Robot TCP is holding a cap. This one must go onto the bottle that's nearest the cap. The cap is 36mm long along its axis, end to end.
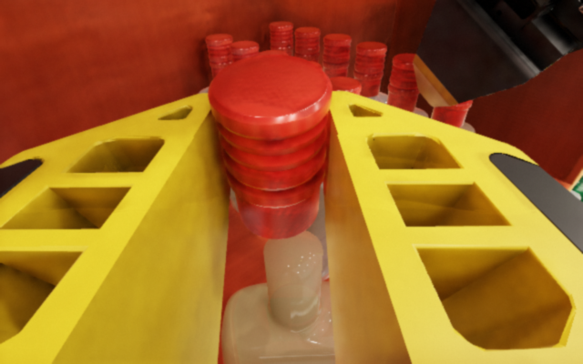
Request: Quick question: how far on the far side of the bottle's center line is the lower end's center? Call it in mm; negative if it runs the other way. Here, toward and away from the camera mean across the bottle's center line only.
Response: -2.7
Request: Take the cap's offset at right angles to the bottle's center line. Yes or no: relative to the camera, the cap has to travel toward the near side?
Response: No
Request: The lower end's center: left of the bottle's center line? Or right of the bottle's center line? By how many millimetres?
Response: 3.6 mm left
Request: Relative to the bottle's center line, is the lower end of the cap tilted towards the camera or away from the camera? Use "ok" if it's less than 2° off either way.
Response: Away
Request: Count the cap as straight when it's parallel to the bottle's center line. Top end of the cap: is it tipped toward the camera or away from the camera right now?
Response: toward
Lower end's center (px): [278, 206]
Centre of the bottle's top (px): [293, 250]
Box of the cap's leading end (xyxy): [239, 177, 318, 240]
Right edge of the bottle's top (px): [323, 248]
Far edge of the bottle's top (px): [291, 228]
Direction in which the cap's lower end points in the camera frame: [0.02, 0.67, 0.74]
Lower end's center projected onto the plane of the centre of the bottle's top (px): [281, 257]
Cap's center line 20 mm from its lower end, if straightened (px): [274, 140]
